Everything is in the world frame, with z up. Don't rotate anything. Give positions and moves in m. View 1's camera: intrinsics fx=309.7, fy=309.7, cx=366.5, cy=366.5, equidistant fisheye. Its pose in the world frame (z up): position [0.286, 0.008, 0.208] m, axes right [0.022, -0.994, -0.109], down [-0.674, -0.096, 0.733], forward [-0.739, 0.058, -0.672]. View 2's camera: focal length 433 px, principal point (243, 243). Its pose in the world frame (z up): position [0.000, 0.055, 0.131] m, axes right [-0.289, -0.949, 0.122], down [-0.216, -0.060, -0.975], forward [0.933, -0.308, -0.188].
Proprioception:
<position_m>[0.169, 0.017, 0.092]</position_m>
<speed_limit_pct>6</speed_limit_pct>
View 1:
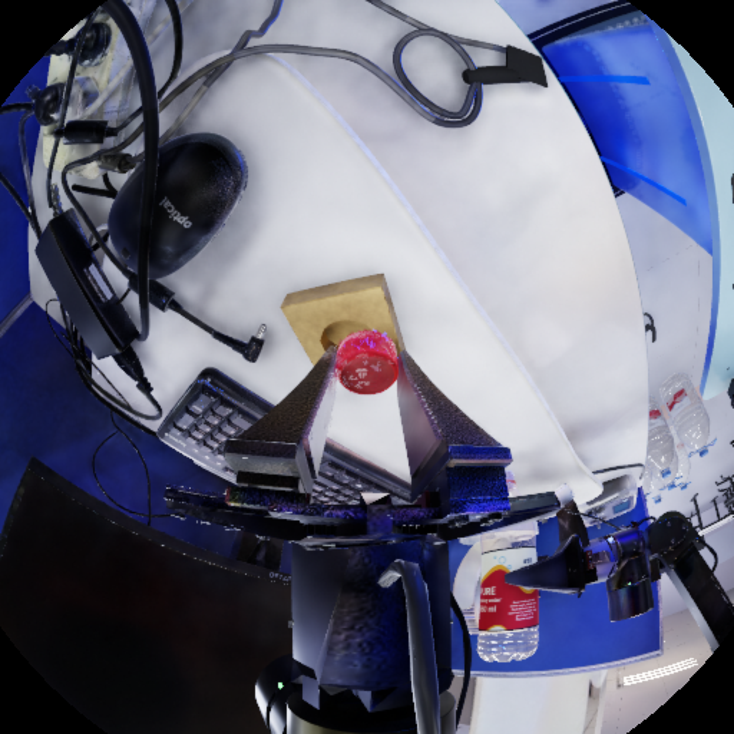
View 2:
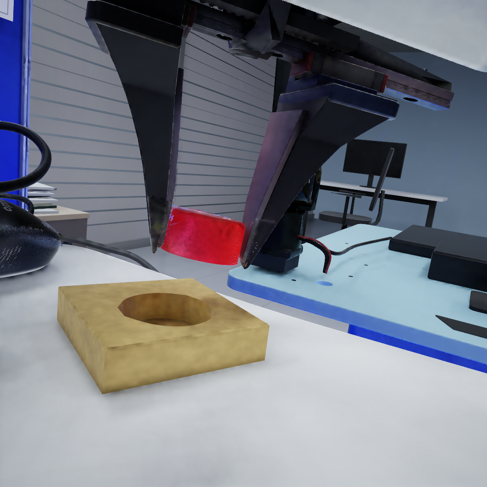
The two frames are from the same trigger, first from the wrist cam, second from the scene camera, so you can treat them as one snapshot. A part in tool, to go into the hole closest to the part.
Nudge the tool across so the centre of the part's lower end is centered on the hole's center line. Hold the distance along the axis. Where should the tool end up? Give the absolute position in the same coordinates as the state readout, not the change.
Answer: [0.157, 0.029, 0.092]

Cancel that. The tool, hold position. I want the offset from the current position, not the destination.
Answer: [0.000, 0.000, 0.000]
